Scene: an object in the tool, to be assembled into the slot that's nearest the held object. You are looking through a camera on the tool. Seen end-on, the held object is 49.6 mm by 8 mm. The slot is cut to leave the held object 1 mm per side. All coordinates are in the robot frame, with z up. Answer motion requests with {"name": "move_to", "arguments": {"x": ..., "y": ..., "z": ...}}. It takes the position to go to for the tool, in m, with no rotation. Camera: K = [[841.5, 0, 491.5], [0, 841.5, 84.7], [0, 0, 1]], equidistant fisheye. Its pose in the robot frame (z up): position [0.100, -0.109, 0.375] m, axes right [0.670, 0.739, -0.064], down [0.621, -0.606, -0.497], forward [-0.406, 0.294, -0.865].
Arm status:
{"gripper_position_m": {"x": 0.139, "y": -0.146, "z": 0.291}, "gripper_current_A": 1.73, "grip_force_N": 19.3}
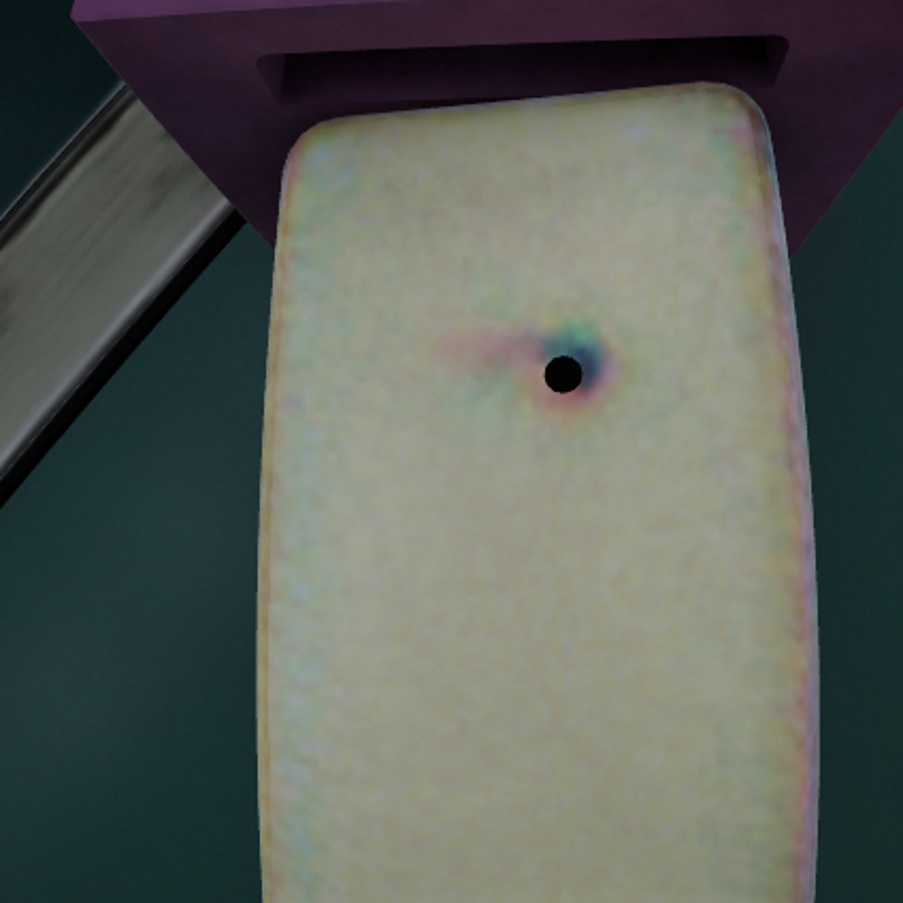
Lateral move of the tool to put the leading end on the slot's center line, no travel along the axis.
{"name": "move_to", "arguments": {"x": 0.139, "y": -0.146, "z": 0.298}}
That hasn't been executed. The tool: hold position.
{"name": "move_to", "arguments": {"x": 0.139, "y": -0.146, "z": 0.291}}
